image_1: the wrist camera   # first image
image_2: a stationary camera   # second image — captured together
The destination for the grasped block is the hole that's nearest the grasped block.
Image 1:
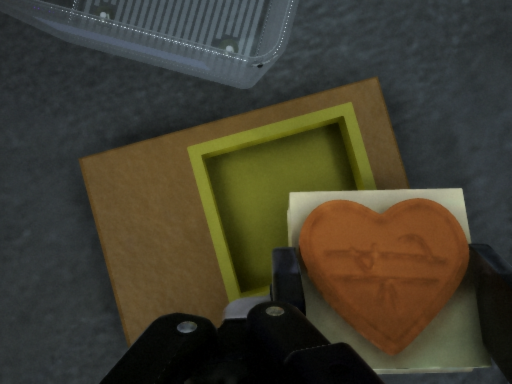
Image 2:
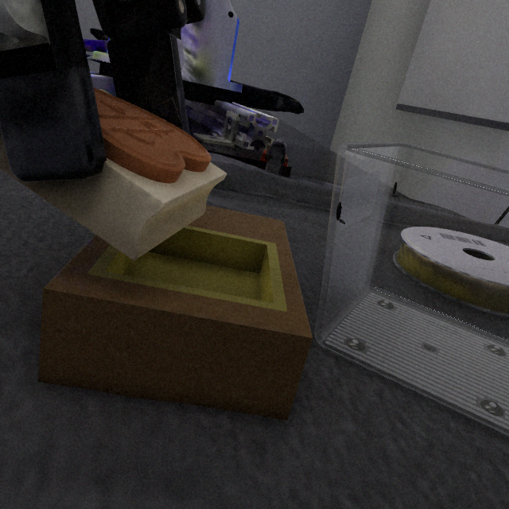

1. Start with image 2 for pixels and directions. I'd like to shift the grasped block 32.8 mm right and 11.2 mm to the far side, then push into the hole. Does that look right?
Not yet. Swing the grasped block's rear end 18° left and 7° to the far side, pivoting on its leading end. Twist it 14° counterclockwise, as seen from its rear end. Then make that move, and guide it straight in.
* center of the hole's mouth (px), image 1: (292, 206)
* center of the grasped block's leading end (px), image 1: (373, 287)
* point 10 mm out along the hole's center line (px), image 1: (294, 205)
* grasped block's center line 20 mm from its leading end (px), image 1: (386, 271)
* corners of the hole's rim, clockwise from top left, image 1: (200, 154), (343, 115), (384, 257), (240, 298)
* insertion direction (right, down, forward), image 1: [0.00, 0.05, 1.00]
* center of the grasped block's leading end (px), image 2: (104, 186)
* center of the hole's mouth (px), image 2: (199, 255)
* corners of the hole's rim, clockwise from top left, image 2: (142, 219), (266, 244), (273, 303), (104, 271)
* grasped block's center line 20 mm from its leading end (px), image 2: (132, 128)
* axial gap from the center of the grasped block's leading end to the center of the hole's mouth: 22.4 mm
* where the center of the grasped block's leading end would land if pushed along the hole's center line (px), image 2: (97, 254)
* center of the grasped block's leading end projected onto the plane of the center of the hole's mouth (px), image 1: (360, 280)
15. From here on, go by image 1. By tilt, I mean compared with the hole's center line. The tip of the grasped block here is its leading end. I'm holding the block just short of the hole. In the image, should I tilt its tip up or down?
Up
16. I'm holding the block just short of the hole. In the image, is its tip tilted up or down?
Down
